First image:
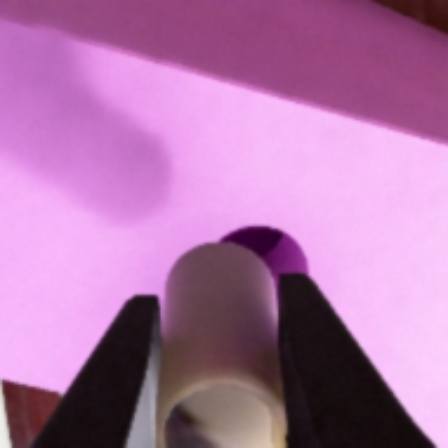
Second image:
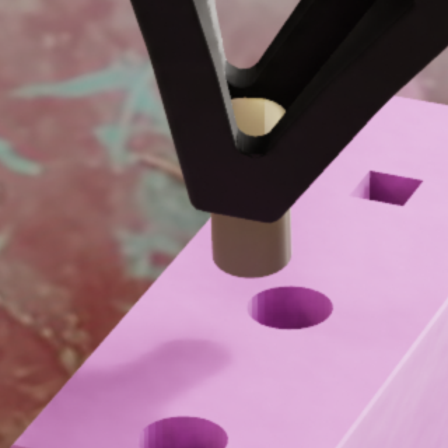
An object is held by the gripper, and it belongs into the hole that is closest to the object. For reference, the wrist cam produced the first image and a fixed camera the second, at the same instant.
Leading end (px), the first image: (219, 291)
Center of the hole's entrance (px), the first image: (254, 275)
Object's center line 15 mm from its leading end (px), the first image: (220, 364)
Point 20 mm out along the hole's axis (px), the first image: (280, 363)
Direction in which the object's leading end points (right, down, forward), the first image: [0.02, -0.23, 0.97]
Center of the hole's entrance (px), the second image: (289, 307)
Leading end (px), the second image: (252, 255)
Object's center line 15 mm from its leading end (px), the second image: (249, 180)
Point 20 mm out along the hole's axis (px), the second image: (289, 203)
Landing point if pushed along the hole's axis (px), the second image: (252, 325)
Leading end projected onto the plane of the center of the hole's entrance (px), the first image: (207, 238)

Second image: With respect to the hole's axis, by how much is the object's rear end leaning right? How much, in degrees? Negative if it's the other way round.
-1

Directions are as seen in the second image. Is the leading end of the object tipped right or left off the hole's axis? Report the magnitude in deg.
1 degree right

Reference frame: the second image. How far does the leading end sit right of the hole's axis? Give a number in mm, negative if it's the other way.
-6.2

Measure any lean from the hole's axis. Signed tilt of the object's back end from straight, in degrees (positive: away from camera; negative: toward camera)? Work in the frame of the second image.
-6°

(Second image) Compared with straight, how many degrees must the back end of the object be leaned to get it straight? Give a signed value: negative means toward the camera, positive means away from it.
+6°

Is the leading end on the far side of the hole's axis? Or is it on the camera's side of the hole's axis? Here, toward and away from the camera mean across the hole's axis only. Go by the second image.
Camera's side
